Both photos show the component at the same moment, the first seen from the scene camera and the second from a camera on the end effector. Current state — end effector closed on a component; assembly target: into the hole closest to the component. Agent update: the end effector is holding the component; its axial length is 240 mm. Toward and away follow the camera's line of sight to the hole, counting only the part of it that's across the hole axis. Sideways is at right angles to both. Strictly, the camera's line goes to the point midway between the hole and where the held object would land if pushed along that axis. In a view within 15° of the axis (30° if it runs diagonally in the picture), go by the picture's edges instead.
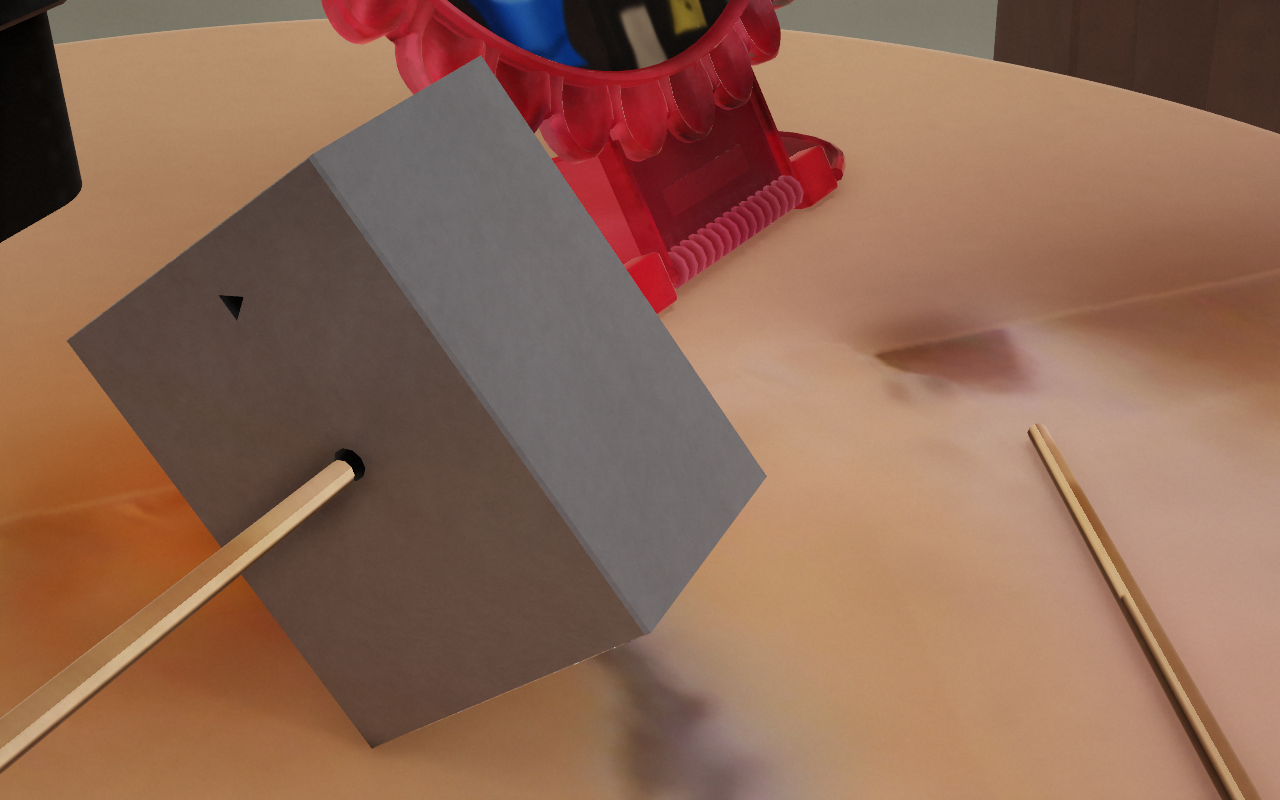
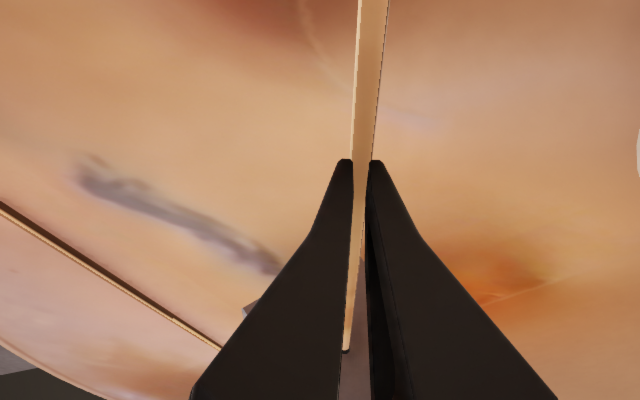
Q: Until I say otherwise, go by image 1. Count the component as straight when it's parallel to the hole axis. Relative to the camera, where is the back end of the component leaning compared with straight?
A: Toward the camera

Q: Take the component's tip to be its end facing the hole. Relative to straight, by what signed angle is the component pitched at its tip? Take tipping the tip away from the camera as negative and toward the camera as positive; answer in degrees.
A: -3.0°

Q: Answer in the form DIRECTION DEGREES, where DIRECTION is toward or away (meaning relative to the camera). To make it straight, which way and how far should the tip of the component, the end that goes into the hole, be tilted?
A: toward 3.0

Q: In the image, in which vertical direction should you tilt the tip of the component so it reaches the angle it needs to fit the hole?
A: Up
